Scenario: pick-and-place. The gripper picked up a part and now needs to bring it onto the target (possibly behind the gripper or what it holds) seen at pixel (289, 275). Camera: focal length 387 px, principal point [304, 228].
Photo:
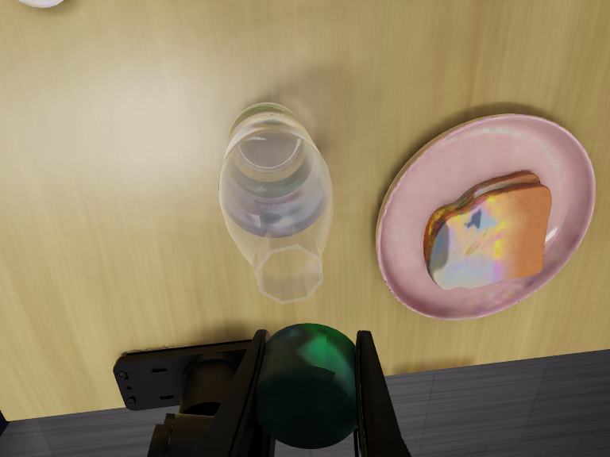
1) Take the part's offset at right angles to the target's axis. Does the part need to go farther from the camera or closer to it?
Closer to the camera, by 17.5 mm.
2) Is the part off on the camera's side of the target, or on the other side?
the other side
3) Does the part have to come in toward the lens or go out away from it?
in
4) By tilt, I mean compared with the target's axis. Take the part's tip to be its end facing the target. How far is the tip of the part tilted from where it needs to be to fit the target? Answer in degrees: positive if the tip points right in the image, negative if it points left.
+11°
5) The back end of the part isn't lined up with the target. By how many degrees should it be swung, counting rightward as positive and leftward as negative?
+11°
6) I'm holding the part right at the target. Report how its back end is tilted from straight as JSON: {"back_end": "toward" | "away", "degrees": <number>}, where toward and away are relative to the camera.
{"back_end": "toward", "degrees": 4}
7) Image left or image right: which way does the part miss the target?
Image right
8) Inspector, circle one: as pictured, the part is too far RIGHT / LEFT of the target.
Right
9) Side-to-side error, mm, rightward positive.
1.9 mm
